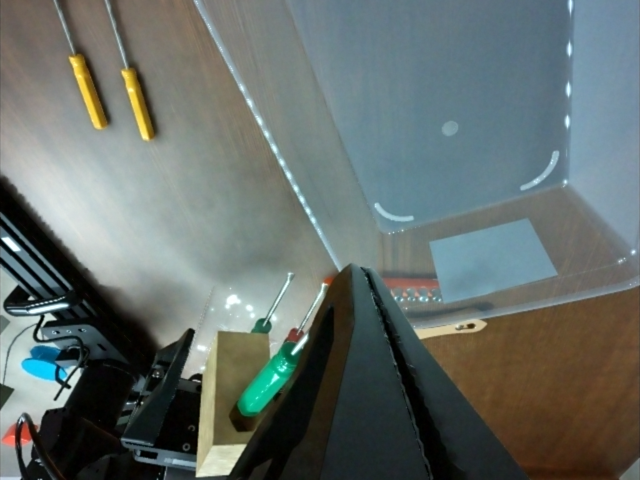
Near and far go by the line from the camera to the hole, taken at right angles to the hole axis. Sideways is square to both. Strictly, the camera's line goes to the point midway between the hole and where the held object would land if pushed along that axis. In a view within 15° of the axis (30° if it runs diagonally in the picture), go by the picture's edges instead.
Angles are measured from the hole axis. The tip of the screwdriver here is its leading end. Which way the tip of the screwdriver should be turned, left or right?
It should be turned to the right.
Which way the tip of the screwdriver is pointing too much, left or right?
It points too much to the left.
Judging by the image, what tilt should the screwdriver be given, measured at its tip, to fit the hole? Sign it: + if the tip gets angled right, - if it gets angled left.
5.0°
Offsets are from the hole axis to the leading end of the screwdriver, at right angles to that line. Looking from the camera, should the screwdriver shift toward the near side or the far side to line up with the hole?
Near side
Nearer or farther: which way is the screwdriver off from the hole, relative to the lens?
Farther
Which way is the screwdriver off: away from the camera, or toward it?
away
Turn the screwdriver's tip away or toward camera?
away
